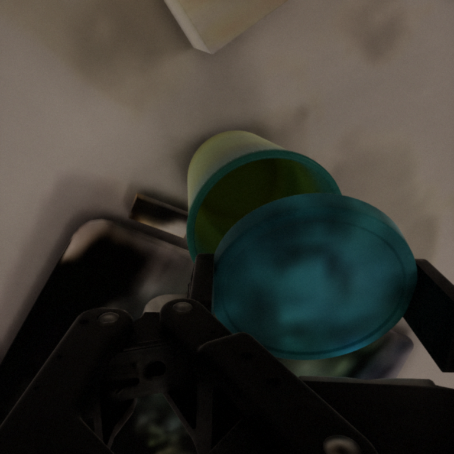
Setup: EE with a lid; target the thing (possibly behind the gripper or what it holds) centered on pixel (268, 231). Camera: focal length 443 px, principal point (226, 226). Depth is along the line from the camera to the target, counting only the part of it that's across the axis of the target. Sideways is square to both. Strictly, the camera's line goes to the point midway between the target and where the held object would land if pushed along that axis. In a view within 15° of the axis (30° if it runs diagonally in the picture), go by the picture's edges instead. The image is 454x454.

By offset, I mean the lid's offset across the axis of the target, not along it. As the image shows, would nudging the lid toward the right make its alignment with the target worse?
Yes
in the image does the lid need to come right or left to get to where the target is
left
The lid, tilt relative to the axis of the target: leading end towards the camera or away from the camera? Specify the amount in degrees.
3.5° towards
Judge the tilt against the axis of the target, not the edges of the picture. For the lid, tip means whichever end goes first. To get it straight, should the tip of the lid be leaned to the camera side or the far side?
Lean it 3.5° to the far side.
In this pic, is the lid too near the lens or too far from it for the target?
Too far
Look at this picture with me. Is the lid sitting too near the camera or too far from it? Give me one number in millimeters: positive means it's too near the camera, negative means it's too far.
-12 mm
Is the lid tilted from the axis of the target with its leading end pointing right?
Yes
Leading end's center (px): (308, 276)
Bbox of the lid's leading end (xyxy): [210, 192, 408, 341]
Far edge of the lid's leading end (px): (347, 333)
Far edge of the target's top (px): (305, 286)
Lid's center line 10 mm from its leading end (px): (312, 295)
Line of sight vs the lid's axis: 42.3°
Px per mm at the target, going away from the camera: 2.2
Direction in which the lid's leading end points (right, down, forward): [0.01, -0.57, 0.82]
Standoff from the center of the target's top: 24 mm
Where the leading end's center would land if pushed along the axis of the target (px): (288, 247)
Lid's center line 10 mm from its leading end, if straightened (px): (318, 291)
